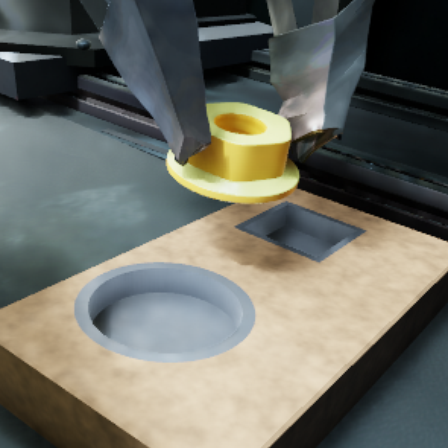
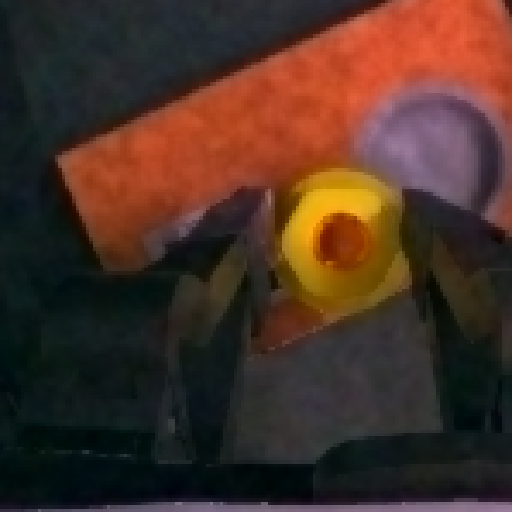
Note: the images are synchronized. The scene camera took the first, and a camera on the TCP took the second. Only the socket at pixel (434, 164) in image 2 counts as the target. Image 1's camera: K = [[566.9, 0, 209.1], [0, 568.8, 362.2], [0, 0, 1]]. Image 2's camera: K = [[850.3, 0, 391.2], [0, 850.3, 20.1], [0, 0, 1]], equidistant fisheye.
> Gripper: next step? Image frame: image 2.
Swing the held nut's rear end 6° toward the bottom of the picture, pivoting on its leading end. Shift the held nut 25 mm to the right and 18 mm toward the top of the picture. Then guide it straight in.
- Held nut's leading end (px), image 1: [232, 172]
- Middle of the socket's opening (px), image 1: [166, 306]
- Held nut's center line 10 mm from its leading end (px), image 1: [238, 134]
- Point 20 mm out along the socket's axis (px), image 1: [169, 231]
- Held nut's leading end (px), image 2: [340, 241]
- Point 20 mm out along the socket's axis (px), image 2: [443, 165]
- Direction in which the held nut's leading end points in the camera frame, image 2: [-0.06, 0.25, 0.97]
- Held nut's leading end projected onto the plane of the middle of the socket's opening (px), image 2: [340, 231]
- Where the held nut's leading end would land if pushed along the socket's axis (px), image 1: [223, 257]
